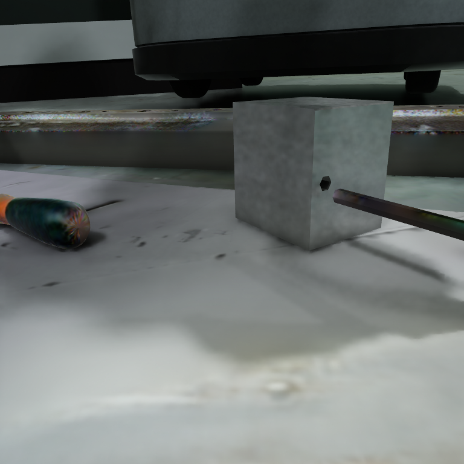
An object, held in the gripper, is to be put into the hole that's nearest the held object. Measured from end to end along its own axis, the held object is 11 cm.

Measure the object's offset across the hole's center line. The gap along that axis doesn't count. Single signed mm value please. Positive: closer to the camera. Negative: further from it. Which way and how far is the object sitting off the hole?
-0.9
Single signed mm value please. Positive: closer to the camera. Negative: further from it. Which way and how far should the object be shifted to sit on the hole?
0.9
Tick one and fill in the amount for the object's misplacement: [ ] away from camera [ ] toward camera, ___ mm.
Away from camera, 0.9 mm
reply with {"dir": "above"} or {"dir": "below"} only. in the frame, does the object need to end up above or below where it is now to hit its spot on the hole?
{"dir": "above"}
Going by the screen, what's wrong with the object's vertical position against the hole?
It's low
